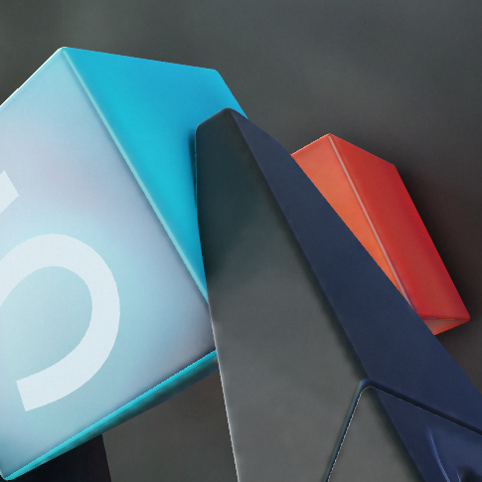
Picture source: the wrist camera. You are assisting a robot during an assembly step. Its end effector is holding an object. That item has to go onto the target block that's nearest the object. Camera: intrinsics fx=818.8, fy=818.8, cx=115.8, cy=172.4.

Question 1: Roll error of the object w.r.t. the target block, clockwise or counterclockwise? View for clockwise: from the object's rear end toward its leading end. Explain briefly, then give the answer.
Across its leading end, its midline runs from [130, 139] to [253, 349]
Matched to the target block, that would run from [138, 133] to [243, 354]
So it's rolled about 5° counterclockwise
=> Counterclockwise
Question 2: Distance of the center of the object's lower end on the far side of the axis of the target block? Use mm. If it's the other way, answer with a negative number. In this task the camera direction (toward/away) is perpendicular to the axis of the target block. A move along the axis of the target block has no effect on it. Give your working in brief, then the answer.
Leading end at [189, 239], target block at [283, 262]
Gap along the axis ≈ 30.0 mm
Pushed straight on, it lands at [293, 259]
Its miss has a component of 9.0 px to the near side
Scale that way ≈ 6.13 px/mm
Offset = 9.0 / 6.13 = 1.5 mm
=> -1.5
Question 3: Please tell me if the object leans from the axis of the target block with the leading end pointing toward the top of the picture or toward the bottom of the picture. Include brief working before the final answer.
Leading end at [189, 239]
20 mm back along its center line: [92, 259]
If it were straight, that would be at [87, 221]
The difference has a component of 36.8 px toward the bottom of the picture
At about 9.81 px/mm, that's 36.8 / 9.81 = 3.8 mm
Its rear end leans asin(3.8 / 20) = 11° that way, so its leading end points toward the top of the picture
=> Up
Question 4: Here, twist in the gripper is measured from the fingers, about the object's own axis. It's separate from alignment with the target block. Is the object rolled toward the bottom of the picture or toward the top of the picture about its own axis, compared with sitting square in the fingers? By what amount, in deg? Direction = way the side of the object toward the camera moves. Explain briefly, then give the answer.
Across its leading end, its midline runs from [130, 139] to [253, 349]
Square in the fingers, that would run from [141, 131] to [239, 356]
So it's rolled about 8° toward the top of the picture
=> Up, 8°
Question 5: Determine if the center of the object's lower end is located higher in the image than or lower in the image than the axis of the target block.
Higher
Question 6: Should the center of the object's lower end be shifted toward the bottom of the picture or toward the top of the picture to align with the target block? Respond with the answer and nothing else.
Down
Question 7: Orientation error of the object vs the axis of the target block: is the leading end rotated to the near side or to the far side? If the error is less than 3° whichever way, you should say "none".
Far side
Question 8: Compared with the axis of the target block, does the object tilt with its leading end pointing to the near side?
No
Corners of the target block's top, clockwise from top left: [173, 218], [330, 129], [419, 317], [237, 394]
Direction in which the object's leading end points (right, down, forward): [0.56, -0.03, 0.82]
